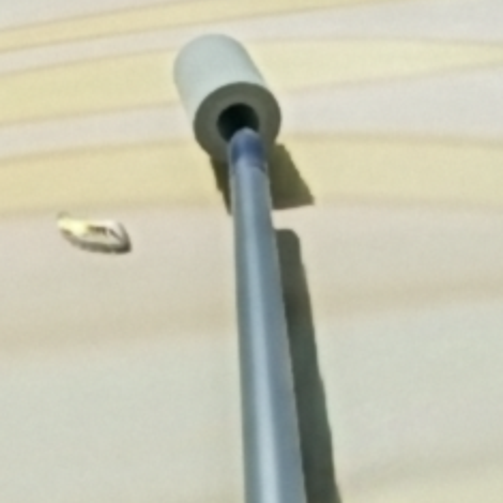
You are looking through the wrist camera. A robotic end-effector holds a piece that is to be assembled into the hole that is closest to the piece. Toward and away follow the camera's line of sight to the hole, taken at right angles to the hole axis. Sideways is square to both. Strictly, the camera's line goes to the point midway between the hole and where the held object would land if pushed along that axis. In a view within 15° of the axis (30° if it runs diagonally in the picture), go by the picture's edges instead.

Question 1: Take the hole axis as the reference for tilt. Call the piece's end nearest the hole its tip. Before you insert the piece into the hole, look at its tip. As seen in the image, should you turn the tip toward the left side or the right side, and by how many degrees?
The left side, 9 degrees

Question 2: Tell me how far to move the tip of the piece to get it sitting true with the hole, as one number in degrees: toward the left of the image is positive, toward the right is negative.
9°

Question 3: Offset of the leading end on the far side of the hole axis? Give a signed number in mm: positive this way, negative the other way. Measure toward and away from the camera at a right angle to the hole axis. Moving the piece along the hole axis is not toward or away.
0.0

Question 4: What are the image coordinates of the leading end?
(245, 137)

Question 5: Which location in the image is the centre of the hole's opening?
(238, 123)

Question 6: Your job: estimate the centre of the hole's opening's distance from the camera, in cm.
14.1 cm

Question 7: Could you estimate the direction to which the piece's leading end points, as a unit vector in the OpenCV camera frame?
[-0.01, -0.67, 0.74]

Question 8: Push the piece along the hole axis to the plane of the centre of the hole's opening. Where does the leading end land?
(238, 123)

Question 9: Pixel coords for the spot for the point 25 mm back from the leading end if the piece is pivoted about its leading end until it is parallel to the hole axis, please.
(282, 214)
